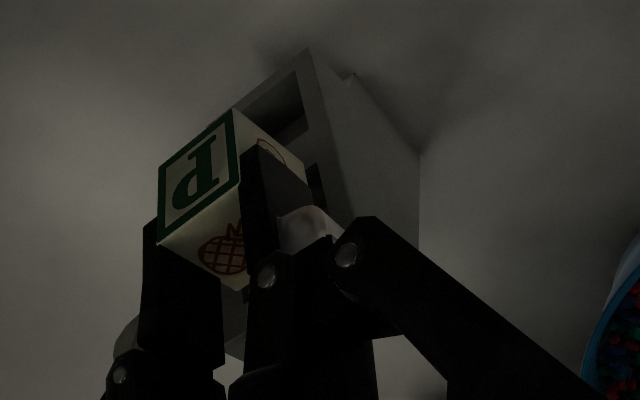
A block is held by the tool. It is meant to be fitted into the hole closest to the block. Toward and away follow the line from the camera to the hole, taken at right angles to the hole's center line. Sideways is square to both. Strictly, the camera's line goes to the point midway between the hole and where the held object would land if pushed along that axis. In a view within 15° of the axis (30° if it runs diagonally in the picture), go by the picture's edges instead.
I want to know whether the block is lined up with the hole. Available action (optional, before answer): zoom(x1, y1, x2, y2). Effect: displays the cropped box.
zoom(170, 40, 440, 310)
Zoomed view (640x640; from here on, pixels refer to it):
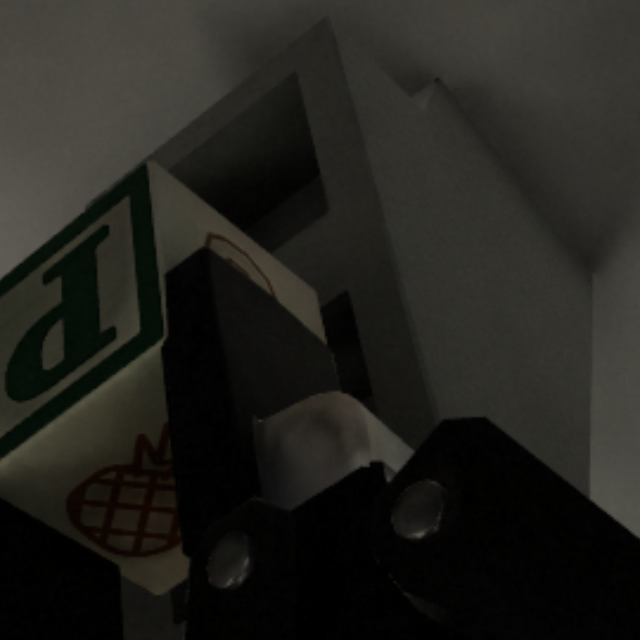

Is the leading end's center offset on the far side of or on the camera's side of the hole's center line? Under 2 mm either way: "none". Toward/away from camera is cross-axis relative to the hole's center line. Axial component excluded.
Camera's side

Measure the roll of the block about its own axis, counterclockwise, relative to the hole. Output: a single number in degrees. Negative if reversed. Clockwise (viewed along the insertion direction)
0

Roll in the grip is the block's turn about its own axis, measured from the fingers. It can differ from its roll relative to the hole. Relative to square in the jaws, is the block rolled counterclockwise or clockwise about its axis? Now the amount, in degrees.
0 degrees

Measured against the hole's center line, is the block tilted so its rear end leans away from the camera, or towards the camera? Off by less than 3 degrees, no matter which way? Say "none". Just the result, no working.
none

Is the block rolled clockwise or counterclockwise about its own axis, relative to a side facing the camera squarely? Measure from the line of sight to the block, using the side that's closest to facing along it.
Clockwise
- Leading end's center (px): (242, 441)
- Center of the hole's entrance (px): (263, 452)
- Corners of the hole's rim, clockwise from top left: (154, 424), (347, 288), (394, 486), (173, 627)
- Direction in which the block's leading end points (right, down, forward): [0.62, 0.48, 0.62]
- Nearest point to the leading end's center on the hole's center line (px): (231, 430)
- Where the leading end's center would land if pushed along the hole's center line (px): (275, 464)
